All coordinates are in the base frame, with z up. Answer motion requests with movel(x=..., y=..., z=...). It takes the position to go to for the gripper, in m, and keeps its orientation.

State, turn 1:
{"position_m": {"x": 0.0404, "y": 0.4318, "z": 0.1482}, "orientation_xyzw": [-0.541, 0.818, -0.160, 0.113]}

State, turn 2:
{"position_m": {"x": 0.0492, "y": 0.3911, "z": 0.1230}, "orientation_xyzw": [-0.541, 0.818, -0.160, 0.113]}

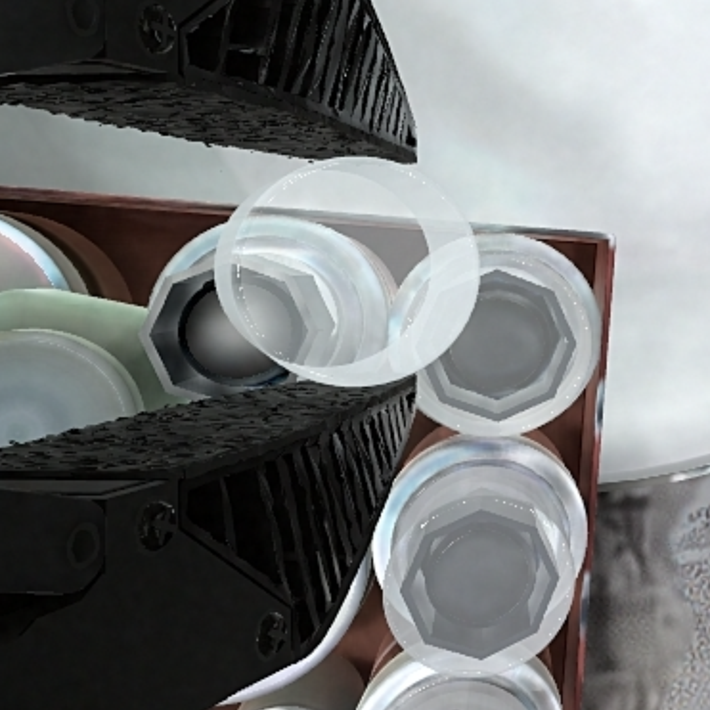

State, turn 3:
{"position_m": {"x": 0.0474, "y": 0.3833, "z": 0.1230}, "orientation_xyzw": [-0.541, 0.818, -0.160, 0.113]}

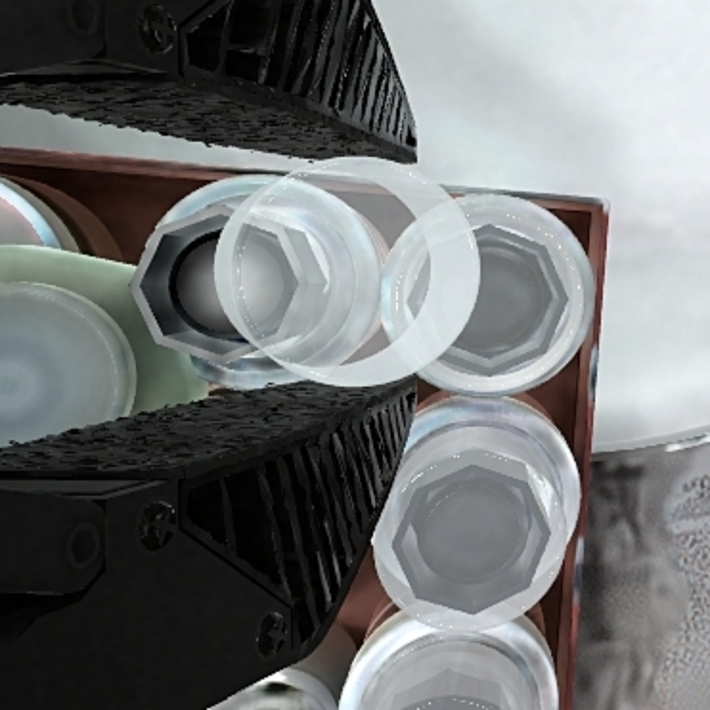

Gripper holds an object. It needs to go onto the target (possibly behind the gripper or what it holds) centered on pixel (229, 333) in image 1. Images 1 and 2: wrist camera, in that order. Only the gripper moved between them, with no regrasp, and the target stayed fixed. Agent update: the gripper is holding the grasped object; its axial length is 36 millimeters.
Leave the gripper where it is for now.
movel(x=0.0474, y=0.3833, z=0.1230)

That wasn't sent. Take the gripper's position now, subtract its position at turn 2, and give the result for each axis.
{"x": -0.0018, "y": -0.0078, "z": 0.0000}
